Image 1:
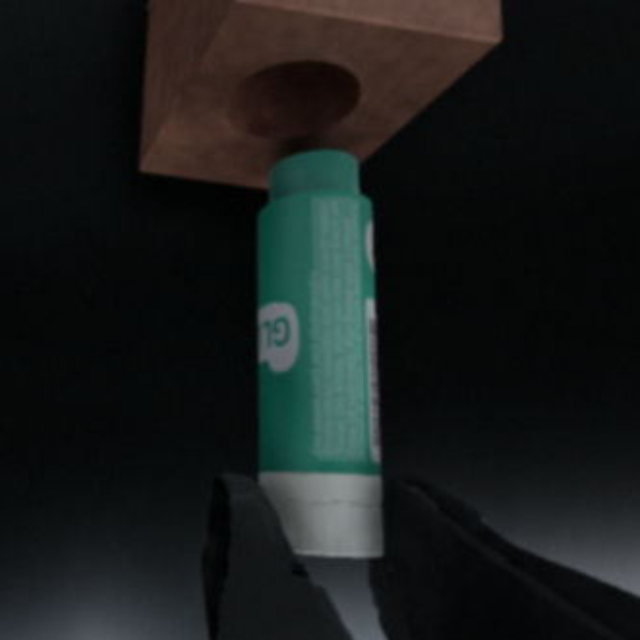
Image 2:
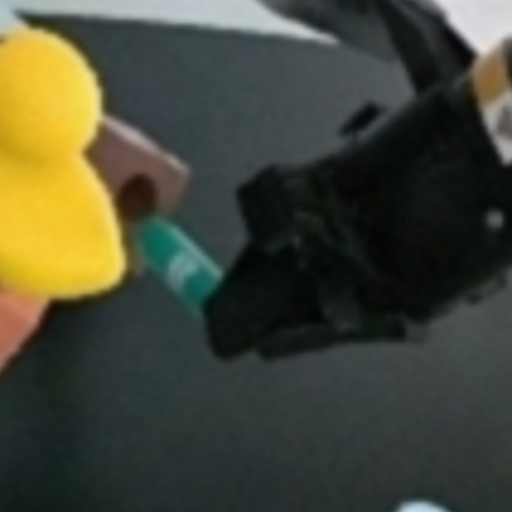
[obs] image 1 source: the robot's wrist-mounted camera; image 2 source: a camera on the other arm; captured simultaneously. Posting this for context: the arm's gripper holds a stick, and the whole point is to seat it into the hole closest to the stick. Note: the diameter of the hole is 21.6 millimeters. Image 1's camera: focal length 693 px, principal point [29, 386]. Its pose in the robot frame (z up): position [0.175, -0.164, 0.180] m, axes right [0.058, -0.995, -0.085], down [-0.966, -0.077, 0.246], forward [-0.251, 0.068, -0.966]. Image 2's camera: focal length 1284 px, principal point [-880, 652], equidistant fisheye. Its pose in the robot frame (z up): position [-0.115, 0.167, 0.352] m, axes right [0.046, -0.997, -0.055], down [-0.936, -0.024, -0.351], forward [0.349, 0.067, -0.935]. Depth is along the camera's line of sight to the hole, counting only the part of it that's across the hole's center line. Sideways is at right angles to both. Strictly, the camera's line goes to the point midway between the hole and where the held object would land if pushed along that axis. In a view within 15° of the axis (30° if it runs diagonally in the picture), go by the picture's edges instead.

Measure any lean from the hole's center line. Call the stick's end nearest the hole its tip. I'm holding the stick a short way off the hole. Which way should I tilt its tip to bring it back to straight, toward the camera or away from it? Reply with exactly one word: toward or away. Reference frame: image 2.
away
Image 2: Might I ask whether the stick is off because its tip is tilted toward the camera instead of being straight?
Yes
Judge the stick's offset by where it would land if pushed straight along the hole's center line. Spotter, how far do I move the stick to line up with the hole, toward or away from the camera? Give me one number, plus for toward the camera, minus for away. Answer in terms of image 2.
+11.2 mm
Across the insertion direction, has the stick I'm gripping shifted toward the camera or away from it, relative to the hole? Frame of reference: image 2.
It has shifted away from the camera.
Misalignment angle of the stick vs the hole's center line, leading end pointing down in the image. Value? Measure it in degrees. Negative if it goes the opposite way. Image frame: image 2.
-2.0
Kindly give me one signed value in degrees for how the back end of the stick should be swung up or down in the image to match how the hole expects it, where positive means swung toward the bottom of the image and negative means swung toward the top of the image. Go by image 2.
-2.0°
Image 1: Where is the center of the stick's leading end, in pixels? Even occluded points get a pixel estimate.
[312, 169]
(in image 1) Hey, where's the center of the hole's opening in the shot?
[290, 103]
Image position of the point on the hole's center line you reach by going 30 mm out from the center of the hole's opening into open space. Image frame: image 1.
[287, 270]
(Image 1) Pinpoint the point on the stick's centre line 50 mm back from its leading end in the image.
[317, 443]
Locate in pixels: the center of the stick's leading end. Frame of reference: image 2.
[149, 233]
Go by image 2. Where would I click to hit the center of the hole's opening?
[137, 198]
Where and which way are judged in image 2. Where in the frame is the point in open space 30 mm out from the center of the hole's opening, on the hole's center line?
[178, 233]
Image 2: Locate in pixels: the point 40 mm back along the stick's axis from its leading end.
[204, 288]
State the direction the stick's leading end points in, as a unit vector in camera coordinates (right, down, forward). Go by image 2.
[0.02, -0.72, 0.69]
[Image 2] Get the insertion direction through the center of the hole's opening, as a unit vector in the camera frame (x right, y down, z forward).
[0.07, -0.69, 0.72]
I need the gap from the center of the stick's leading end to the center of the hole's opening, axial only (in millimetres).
5.4 mm
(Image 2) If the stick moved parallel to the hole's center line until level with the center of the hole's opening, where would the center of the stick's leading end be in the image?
[142, 227]
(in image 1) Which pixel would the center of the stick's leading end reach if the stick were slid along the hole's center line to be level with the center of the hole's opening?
[312, 143]
